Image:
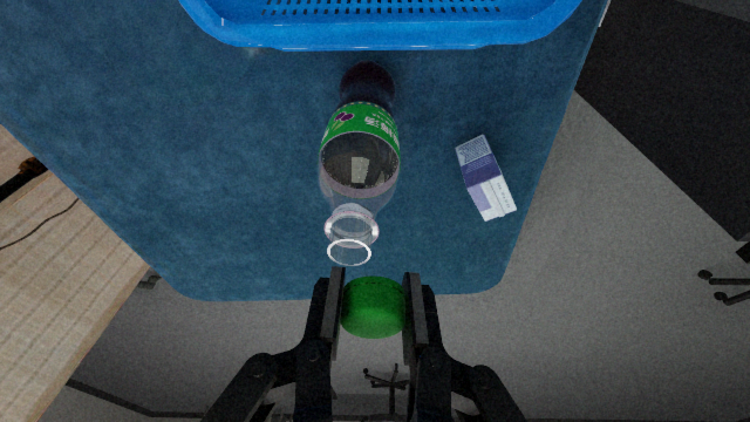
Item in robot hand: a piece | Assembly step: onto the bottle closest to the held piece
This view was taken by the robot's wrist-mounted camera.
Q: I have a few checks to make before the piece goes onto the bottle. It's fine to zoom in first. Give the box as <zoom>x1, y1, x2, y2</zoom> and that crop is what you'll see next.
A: <zoom>320, 190, 480, 350</zoom>
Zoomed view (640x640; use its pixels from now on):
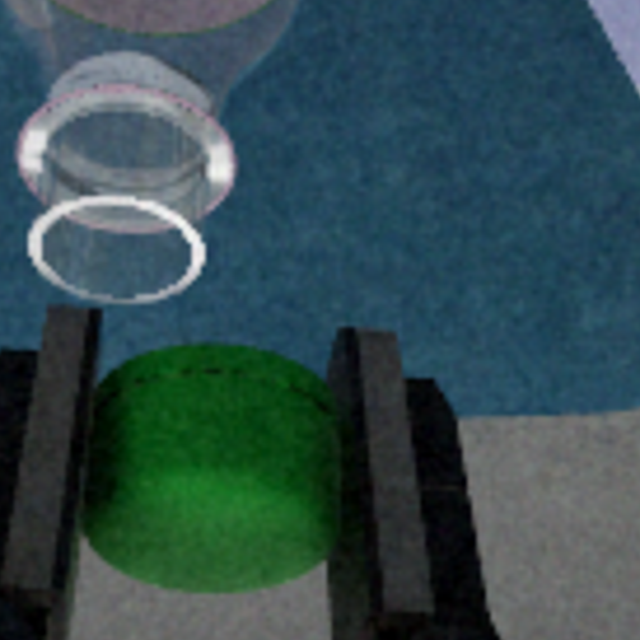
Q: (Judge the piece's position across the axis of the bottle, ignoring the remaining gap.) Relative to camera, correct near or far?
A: Far
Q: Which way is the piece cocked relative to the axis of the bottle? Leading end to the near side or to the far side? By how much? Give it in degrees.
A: 1.0 degrees to the far side
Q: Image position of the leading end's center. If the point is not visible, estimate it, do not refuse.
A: (214, 412)
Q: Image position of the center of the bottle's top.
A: (116, 252)
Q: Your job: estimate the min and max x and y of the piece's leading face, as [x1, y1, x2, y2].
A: [91, 342, 337, 473]
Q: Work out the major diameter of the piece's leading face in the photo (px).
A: 246
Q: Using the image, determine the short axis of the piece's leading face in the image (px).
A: 131
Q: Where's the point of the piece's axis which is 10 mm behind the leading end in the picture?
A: (212, 487)
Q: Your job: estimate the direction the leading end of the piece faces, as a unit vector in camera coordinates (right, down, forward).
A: [0.02, -0.69, 0.72]
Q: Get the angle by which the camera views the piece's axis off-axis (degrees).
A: 59.2
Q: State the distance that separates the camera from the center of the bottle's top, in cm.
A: 17.0 cm
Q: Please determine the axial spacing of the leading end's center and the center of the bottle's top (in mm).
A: 25.8
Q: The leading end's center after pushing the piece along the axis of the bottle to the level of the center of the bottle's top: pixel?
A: (220, 246)
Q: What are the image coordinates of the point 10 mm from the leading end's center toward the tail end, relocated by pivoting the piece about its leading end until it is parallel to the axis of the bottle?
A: (211, 488)
